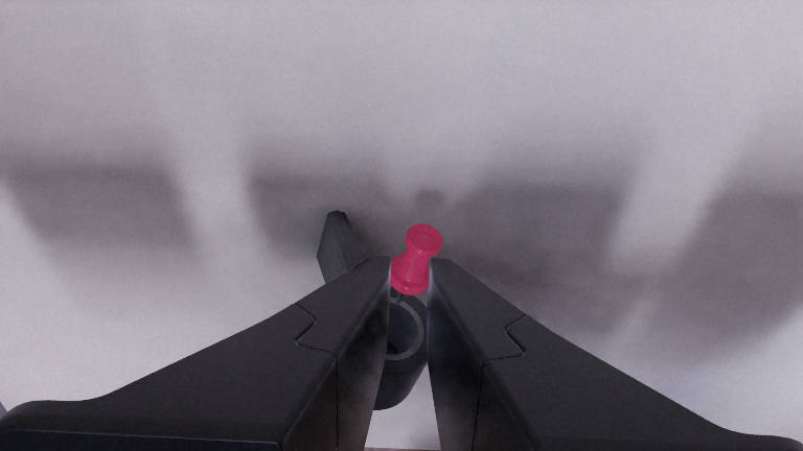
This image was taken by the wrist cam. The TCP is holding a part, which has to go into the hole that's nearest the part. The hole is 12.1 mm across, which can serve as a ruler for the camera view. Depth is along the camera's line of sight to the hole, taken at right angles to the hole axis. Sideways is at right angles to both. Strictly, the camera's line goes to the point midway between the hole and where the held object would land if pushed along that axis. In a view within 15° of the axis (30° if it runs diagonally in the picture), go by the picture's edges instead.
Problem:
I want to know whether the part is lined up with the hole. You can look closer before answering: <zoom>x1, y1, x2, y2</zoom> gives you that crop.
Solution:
<zoom>270, 180, 470, 380</zoom>
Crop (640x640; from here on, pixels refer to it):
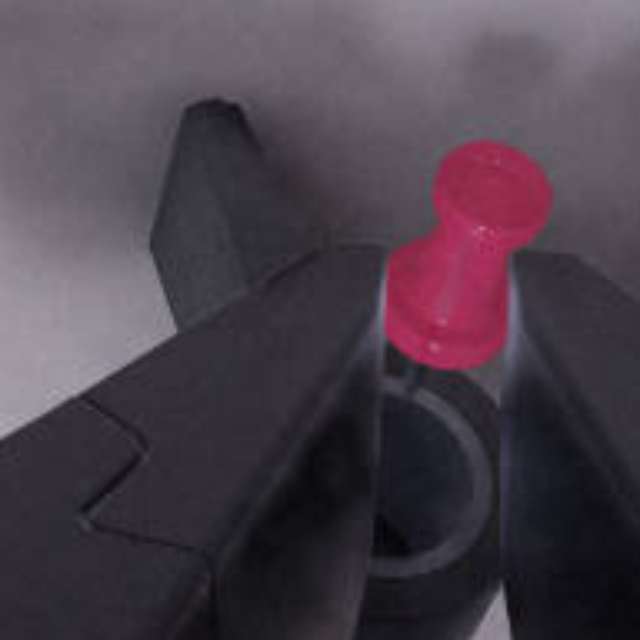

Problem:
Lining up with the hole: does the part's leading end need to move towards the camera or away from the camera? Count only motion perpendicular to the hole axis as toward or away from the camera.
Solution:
towards

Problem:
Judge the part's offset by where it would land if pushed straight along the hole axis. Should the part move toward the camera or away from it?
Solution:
toward

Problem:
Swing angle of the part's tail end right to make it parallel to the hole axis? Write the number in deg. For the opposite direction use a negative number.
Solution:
1
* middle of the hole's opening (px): (380, 472)
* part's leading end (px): (401, 406)
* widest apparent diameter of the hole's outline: 192 px
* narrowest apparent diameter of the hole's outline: 161 px
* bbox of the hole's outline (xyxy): [287, 390, 472, 557]
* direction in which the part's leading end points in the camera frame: [-0.24, 0.63, 0.74]
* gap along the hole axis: 1 mm
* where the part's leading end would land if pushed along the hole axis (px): (397, 415)
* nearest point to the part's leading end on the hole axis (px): (384, 463)
